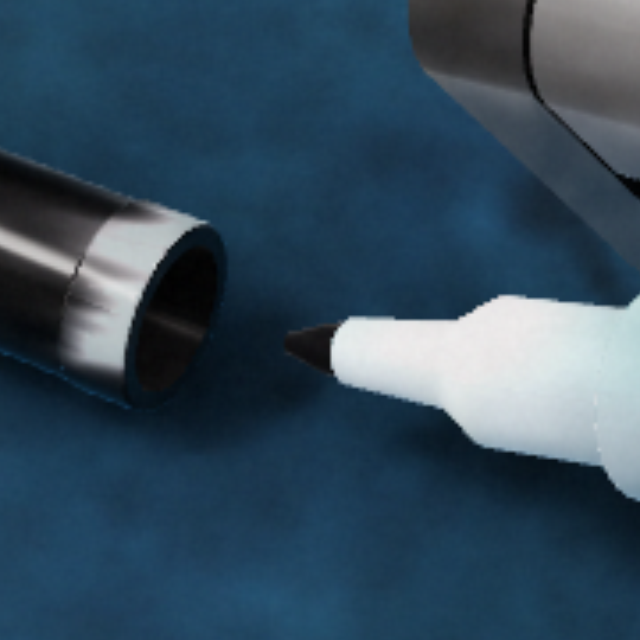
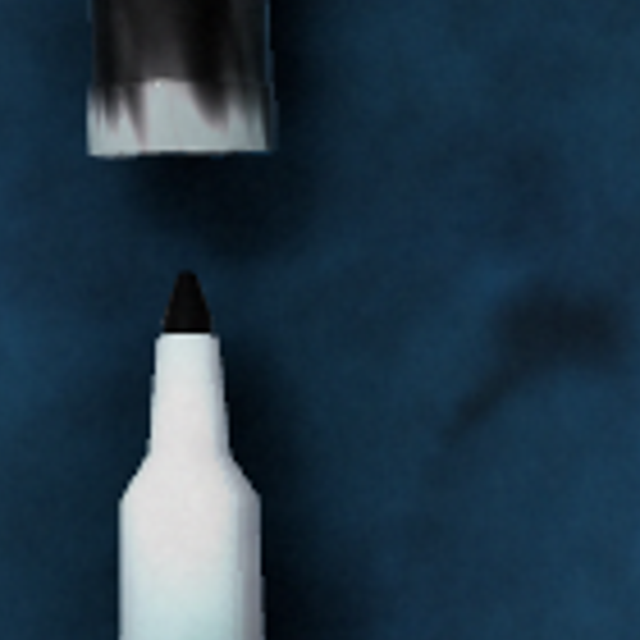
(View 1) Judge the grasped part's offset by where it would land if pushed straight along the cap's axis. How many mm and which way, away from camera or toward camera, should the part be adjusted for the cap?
2 mm away from the camera.

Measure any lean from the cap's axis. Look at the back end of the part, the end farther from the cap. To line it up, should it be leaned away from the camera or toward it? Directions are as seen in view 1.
Away

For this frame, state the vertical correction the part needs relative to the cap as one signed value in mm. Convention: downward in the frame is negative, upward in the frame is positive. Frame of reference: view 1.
-2 mm

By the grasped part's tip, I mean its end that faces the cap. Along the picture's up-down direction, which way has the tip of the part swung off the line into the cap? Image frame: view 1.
Downward

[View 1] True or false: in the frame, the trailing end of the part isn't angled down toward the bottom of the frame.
True
